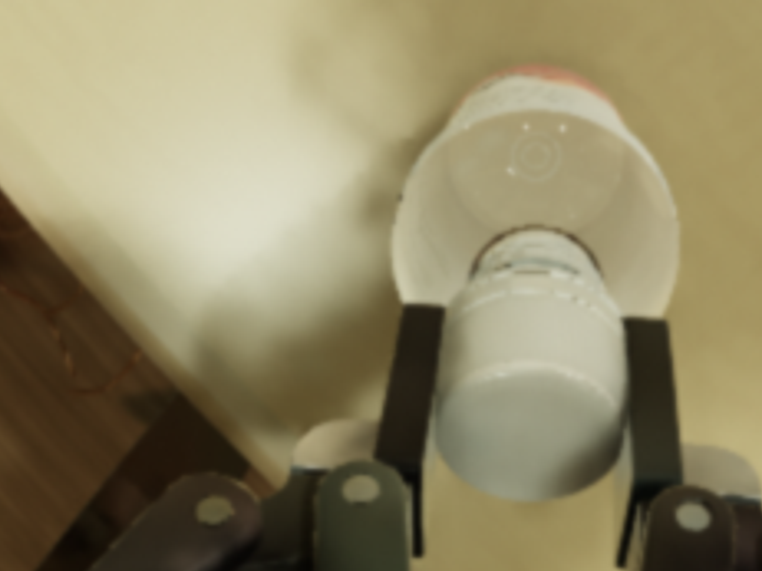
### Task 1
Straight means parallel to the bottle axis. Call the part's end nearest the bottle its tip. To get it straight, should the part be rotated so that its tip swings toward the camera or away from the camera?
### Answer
Away from the camera
